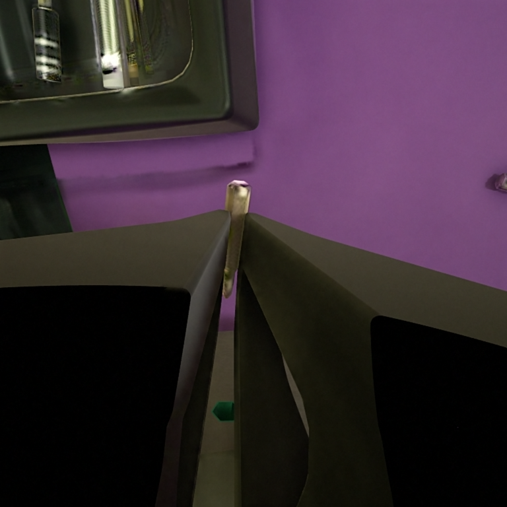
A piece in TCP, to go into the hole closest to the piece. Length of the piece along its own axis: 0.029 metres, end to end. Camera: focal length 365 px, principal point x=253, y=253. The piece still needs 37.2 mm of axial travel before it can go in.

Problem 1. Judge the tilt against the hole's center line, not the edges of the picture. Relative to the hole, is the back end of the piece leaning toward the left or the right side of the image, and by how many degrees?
Toward the right side, 2 degrees
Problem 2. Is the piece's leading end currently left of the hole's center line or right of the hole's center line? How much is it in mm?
2.8 mm left
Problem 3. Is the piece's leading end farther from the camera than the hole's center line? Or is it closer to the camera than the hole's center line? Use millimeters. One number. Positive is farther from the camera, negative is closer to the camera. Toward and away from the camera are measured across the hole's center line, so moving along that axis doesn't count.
-2.9
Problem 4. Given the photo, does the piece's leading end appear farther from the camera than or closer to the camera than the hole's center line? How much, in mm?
2.9 mm closer
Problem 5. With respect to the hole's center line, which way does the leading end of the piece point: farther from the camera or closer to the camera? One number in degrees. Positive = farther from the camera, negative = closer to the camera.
13
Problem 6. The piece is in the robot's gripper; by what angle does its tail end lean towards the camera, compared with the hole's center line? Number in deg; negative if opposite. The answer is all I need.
13
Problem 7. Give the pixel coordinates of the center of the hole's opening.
x=226, y=411
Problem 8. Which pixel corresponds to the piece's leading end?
x=226, y=296
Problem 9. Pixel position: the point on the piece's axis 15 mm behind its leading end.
x=232, y=244
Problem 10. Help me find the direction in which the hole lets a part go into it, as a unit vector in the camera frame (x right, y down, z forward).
[-0.10, 0.94, 0.32]
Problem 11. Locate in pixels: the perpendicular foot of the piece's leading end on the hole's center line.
x=238, y=292
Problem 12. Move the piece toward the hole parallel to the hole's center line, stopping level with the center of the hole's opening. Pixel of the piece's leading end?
x=215, y=418
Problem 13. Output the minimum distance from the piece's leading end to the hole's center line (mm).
4.0
